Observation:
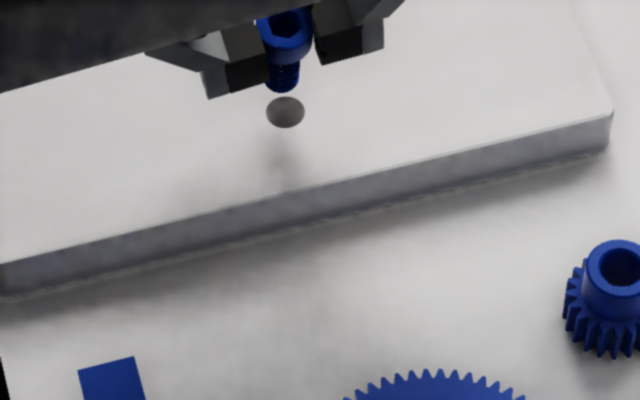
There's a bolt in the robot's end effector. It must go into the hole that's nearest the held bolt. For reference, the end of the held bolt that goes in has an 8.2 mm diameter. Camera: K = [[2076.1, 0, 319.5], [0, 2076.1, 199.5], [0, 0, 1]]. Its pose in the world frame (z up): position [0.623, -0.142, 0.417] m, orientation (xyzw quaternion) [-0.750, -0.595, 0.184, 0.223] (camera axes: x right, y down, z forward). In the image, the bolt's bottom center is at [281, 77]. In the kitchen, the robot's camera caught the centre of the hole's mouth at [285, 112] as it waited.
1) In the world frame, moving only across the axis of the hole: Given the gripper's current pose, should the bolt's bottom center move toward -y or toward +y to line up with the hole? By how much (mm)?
0.3 mm +y
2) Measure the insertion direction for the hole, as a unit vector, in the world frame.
[0.00, 0.00, -1.00]
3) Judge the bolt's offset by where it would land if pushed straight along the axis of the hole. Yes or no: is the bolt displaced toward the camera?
No
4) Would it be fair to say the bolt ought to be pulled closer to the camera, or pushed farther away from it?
pulled
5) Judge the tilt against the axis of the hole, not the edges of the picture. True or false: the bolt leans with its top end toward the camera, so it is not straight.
True
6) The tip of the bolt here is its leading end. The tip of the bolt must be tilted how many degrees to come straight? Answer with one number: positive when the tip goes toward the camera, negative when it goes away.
+11.7°
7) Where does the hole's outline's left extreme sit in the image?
[266, 112]
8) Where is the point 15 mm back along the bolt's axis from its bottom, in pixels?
[283, 49]
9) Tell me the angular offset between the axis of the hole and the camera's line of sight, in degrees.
36.1
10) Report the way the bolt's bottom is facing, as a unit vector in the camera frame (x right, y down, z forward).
[-0.05, 0.37, 0.93]
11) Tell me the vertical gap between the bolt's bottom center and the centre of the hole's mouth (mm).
11.4
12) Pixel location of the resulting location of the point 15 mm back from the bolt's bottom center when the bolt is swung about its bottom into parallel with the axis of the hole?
[279, 37]
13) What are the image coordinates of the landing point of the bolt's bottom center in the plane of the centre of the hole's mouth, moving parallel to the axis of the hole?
[282, 107]
